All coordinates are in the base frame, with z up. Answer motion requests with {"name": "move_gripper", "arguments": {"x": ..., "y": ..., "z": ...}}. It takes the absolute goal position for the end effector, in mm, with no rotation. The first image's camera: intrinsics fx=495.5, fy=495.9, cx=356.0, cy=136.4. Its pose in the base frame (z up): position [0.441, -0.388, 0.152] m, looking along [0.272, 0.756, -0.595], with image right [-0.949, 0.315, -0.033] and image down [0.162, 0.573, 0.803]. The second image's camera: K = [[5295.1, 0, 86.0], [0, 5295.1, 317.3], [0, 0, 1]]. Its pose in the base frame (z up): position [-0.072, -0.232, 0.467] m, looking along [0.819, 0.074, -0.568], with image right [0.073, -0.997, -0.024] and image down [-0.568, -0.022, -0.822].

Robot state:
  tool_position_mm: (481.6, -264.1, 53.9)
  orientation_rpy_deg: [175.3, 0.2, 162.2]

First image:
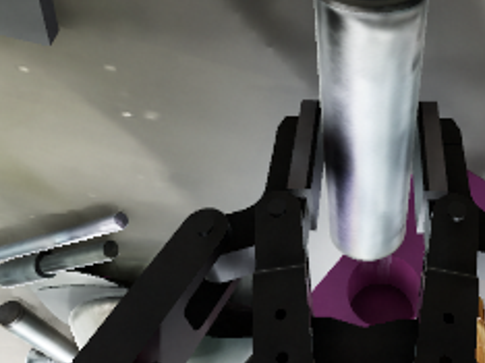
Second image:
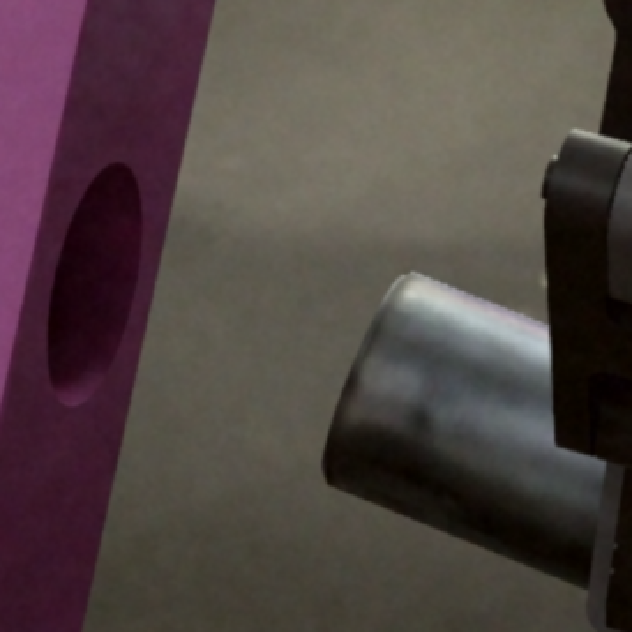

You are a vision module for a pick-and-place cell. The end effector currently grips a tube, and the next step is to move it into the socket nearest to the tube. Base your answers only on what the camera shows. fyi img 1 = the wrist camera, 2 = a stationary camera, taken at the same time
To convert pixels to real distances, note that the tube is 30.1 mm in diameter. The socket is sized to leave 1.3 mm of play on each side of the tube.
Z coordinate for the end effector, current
53.9
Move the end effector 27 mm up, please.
{"name": "move_gripper", "arguments": {"x": 481.6, "y": -264.1, "z": 80.9}}
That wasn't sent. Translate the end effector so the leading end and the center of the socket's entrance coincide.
{"name": "move_gripper", "arguments": {"x": 484.3, "y": -228.8, "z": 65.7}}
